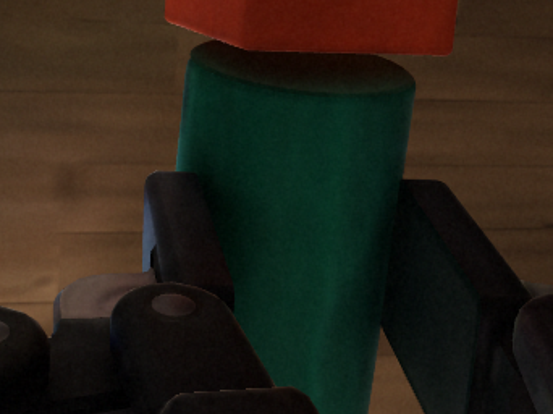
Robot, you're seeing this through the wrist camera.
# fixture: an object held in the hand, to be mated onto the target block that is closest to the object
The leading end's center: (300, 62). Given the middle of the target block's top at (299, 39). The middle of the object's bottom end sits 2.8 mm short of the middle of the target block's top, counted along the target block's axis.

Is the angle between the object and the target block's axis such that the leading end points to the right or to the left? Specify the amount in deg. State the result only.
Right, 2 degrees

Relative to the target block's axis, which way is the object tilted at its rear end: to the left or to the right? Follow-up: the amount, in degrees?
Left, 2 degrees

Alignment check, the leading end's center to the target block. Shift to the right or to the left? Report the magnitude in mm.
Left, 0.4 mm

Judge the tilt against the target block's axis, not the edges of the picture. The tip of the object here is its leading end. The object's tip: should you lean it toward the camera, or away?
away

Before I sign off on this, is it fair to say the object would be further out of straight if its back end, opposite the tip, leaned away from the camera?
Yes

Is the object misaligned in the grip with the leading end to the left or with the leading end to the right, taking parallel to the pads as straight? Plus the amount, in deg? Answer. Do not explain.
Right, 2 degrees

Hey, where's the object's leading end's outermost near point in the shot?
(297, 92)

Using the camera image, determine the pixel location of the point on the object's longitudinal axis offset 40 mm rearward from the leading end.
(267, 330)

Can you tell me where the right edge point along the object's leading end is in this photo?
(417, 76)

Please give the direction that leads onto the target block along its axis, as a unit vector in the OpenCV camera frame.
[0.07, -0.99, -0.12]

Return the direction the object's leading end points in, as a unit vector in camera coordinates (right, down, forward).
[0.07, -0.97, -0.25]

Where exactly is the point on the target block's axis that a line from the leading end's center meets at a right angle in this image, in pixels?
(297, 59)

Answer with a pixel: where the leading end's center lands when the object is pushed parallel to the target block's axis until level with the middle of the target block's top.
(302, 41)
